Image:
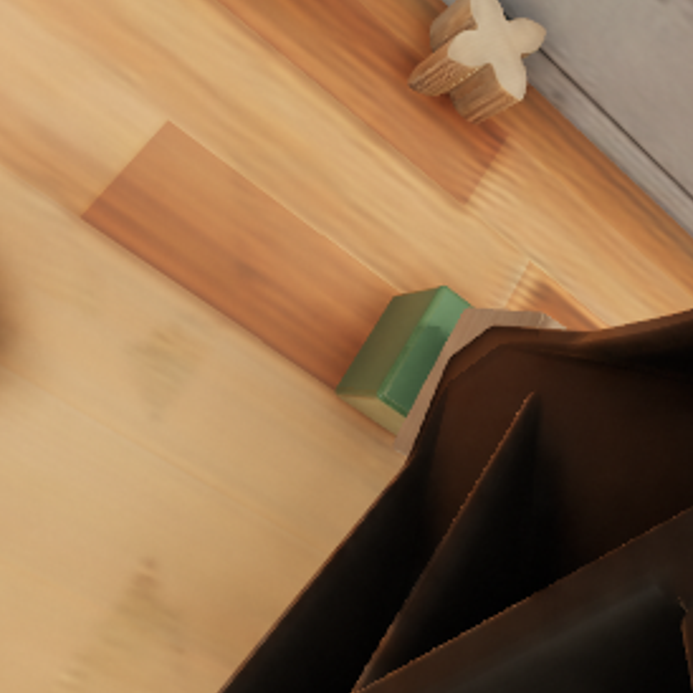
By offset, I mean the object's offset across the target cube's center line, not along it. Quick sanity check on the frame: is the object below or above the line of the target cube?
Below
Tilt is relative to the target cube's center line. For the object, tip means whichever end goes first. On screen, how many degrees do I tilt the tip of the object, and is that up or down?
6°, down
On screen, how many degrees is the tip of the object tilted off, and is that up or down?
6°, up
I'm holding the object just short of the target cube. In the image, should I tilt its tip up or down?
Down
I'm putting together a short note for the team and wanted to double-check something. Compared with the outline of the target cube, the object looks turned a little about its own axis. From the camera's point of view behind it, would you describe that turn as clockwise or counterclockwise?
Counterclockwise
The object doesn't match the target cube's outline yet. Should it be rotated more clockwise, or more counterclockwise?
It should be rotated more clockwise.
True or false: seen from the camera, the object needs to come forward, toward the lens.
False
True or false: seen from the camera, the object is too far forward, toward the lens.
True
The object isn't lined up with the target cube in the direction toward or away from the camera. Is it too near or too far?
Too near
